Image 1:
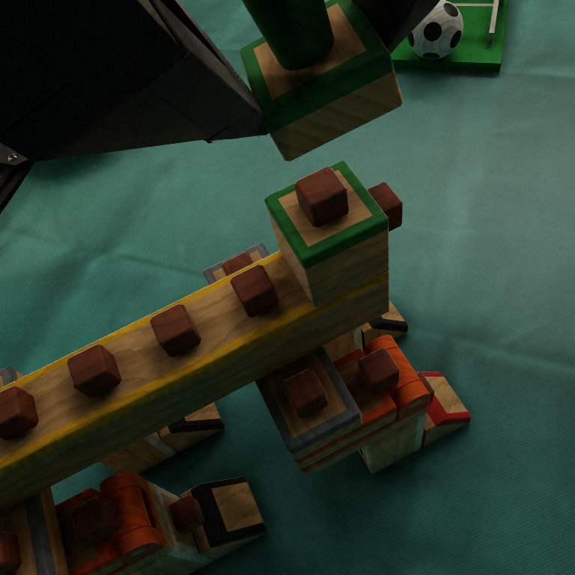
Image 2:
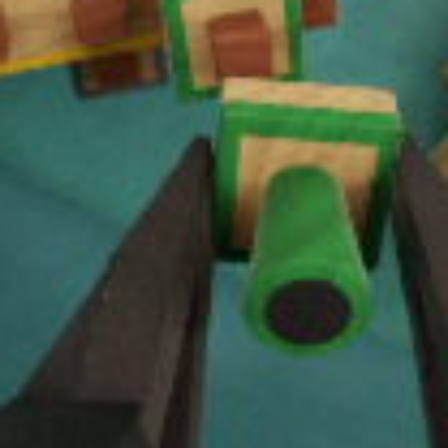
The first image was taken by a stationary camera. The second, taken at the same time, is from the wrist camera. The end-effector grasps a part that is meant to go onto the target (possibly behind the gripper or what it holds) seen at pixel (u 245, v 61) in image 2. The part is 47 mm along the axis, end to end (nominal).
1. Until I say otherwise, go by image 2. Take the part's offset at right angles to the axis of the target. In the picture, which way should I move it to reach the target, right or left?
left
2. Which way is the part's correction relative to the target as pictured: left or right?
Left
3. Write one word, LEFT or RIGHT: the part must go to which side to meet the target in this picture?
LEFT
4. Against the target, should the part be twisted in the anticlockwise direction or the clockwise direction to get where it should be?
anticlockwise
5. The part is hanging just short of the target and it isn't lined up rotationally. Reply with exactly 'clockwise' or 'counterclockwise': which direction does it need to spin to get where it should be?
counterclockwise
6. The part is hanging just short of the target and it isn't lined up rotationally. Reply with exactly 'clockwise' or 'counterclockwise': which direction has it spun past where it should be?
clockwise
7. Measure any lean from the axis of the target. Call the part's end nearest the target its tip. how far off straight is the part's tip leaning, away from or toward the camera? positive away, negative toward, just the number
+10°
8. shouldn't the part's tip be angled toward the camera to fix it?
yes
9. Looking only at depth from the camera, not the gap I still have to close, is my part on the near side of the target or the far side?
It's on the far side.
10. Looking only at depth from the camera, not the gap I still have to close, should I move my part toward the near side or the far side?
Toward the near side.
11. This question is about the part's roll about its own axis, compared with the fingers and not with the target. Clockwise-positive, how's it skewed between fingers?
+9°
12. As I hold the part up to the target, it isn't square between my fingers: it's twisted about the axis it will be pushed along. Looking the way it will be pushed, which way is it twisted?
Clockwise
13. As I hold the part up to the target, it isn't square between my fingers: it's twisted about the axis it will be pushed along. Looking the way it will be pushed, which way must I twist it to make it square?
Counterclockwise
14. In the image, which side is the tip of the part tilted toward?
Right
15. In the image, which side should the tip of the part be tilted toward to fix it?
Left
